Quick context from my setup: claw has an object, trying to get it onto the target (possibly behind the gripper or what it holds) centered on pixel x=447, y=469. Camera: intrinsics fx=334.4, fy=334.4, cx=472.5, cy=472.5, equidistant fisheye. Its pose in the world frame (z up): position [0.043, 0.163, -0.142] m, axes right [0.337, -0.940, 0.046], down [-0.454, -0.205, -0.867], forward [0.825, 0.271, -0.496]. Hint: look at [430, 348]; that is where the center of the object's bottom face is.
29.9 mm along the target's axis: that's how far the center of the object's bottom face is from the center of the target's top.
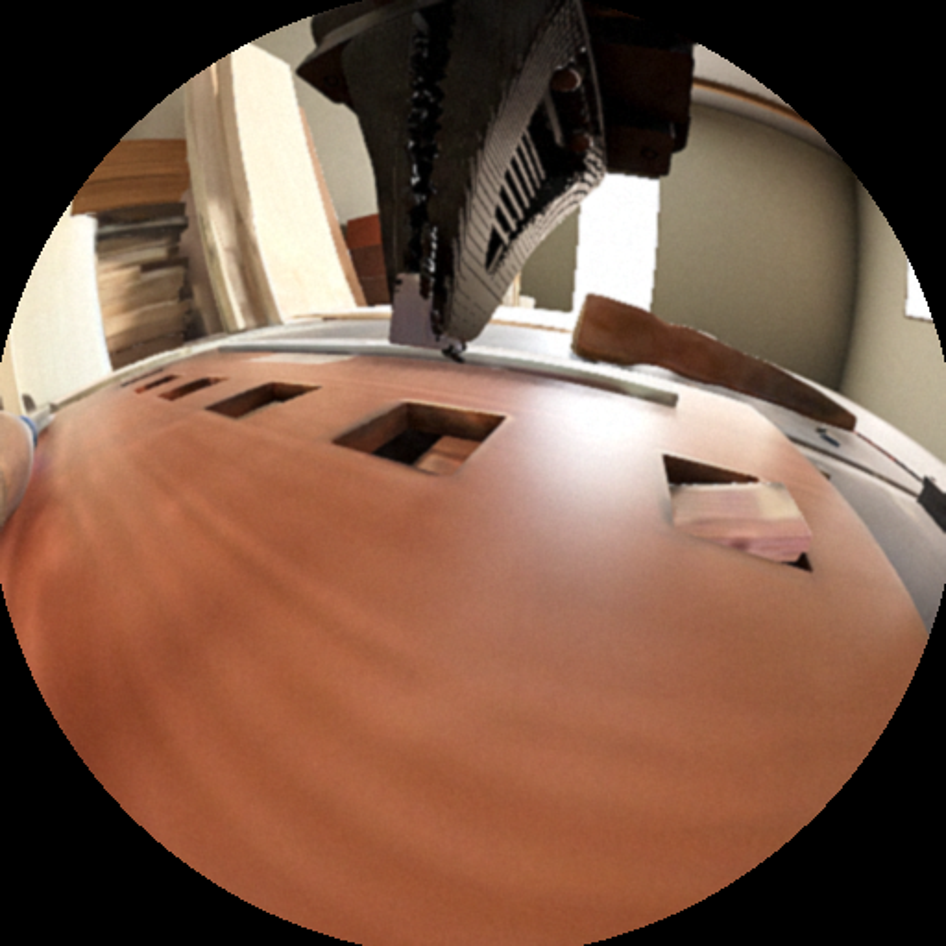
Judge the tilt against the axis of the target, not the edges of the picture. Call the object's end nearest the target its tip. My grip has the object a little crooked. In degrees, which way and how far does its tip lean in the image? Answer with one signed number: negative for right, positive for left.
6°
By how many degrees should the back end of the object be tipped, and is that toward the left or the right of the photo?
6°, toward the left.
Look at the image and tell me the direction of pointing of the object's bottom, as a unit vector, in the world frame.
[-0.20, 0.02, -0.98]
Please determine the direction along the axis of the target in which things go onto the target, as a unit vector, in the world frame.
[0.00, 0.00, -1.00]
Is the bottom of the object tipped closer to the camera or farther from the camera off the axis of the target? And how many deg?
10° closer
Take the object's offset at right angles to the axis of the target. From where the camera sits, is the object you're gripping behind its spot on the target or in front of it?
In front
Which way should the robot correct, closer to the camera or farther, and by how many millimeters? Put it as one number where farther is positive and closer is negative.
+6.6 mm
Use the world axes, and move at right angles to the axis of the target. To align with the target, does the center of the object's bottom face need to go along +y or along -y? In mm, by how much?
0.8 mm -y
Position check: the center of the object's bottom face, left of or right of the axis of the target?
left
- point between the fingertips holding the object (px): [435, 341]
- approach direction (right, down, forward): [-0.05, 0.87, 0.50]
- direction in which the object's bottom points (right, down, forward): [-0.13, 0.94, 0.32]
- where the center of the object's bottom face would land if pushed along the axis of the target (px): [430, 483]
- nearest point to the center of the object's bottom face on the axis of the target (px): [449, 344]
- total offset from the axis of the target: 7.7 mm
